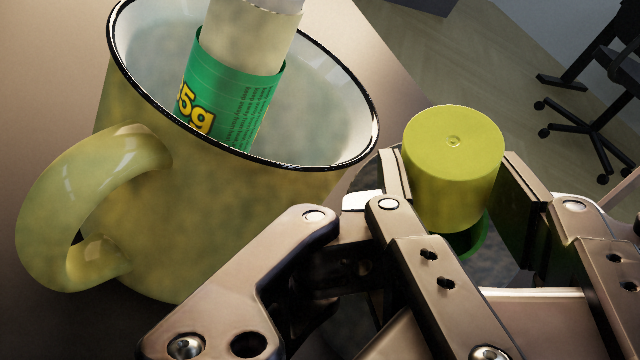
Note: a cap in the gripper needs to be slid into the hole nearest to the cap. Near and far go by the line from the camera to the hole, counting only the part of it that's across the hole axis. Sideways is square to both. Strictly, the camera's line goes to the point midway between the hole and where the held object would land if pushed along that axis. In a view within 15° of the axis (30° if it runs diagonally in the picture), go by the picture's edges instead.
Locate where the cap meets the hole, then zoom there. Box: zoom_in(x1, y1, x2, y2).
zoom_in(340, 100, 570, 330)
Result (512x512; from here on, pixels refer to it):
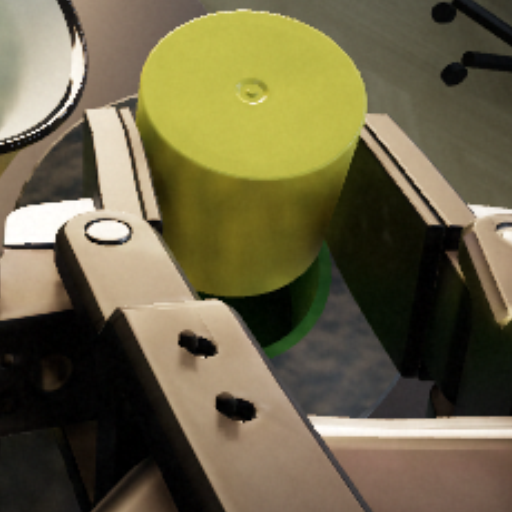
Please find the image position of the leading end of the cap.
(225, 212)
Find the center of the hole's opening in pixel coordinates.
(213, 256)
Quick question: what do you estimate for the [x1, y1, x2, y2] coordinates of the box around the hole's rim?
[109, 166, 319, 354]
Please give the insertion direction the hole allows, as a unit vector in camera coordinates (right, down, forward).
[0.01, 0.49, 0.87]
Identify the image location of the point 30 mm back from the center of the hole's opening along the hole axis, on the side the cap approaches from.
(254, 162)
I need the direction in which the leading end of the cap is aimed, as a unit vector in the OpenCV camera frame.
[0.06, 0.58, 0.81]
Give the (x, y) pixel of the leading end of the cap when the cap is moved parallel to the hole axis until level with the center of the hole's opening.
(212, 243)
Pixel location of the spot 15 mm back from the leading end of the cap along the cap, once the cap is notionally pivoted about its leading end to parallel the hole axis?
(245, 163)
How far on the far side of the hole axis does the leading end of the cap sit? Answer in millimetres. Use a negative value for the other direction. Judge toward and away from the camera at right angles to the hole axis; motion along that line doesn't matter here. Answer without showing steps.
2.1
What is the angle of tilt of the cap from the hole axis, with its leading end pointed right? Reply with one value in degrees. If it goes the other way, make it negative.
5.7
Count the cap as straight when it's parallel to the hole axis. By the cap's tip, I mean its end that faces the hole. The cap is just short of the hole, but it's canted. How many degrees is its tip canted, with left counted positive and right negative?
-5.7°
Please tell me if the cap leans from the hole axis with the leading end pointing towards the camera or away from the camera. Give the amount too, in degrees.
4.2 degrees towards
